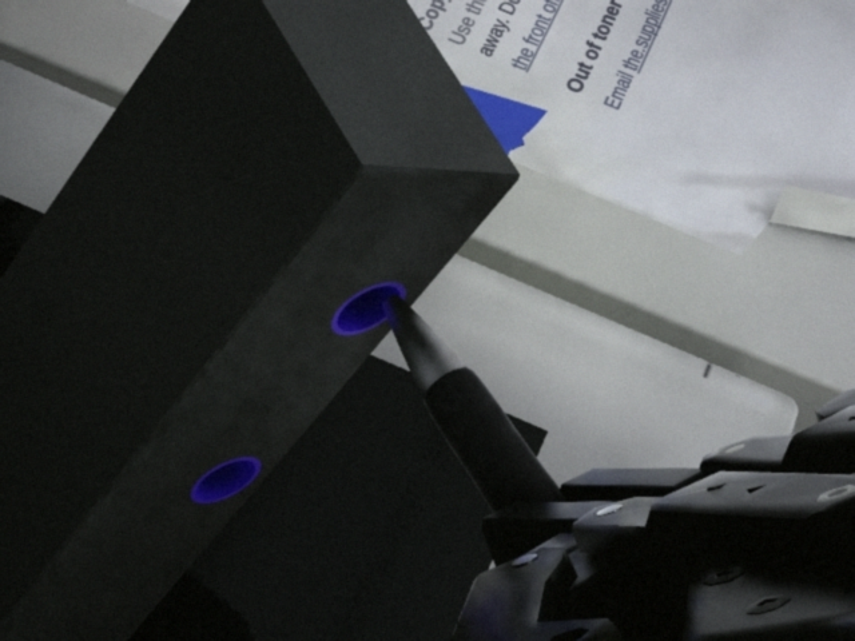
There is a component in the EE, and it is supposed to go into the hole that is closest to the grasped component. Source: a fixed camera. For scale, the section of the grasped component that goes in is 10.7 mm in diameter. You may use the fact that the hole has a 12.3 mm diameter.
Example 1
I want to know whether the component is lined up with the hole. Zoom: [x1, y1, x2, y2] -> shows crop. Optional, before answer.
[280, 200, 560, 480]
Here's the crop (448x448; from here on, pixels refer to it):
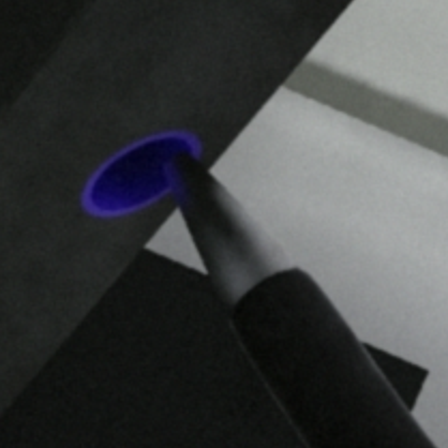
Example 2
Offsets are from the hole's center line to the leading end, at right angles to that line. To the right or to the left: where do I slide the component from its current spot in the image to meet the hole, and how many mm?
To the left, 3.9 mm
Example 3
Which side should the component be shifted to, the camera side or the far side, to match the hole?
The far side, 3.9 mm.
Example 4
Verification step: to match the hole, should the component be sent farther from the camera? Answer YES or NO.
YES
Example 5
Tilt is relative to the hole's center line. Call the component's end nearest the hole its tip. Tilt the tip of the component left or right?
Right
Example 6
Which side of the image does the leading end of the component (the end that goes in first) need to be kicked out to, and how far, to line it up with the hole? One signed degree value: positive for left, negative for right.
-3°
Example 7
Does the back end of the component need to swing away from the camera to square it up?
No
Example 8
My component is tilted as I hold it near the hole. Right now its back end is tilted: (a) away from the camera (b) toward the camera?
a
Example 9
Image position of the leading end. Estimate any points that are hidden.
(176, 161)
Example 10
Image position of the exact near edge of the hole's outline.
(128, 151)
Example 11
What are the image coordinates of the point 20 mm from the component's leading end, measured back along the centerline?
(273, 304)
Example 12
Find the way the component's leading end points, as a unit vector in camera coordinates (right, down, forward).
[-0.51, -0.75, 0.41]
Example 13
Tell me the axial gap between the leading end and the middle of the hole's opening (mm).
2.8
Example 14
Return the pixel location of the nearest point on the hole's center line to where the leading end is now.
(153, 194)
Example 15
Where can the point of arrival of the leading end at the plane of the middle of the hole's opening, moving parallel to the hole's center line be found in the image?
(164, 141)
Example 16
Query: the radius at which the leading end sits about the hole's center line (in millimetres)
5.6
